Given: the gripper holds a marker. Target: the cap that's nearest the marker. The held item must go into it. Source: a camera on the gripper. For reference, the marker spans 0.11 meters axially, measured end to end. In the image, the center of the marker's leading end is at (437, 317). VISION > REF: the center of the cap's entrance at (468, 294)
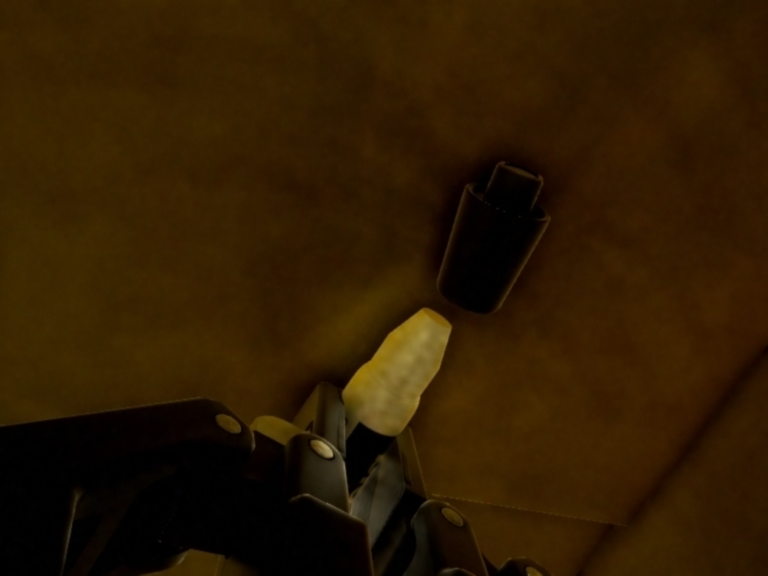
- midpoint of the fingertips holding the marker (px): (346, 435)
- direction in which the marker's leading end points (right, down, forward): [0.53, -0.81, -0.25]
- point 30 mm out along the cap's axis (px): (424, 395)
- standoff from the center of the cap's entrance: 7.8 mm
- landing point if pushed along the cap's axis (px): (449, 289)
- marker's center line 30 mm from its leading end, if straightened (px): (397, 415)

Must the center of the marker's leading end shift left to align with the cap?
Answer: no

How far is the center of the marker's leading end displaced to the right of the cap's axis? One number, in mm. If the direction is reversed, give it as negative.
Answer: -4.4

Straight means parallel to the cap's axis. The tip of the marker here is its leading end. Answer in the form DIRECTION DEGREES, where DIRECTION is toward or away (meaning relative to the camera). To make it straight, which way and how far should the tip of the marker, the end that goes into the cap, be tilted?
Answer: toward 13

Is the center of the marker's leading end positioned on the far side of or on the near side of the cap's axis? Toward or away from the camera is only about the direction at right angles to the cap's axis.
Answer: near side

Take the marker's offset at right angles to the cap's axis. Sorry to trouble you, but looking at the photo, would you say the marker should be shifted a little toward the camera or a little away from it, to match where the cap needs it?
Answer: away

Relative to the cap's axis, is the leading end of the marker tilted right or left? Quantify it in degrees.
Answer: right, 12 degrees

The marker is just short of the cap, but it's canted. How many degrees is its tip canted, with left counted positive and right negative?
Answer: -12°
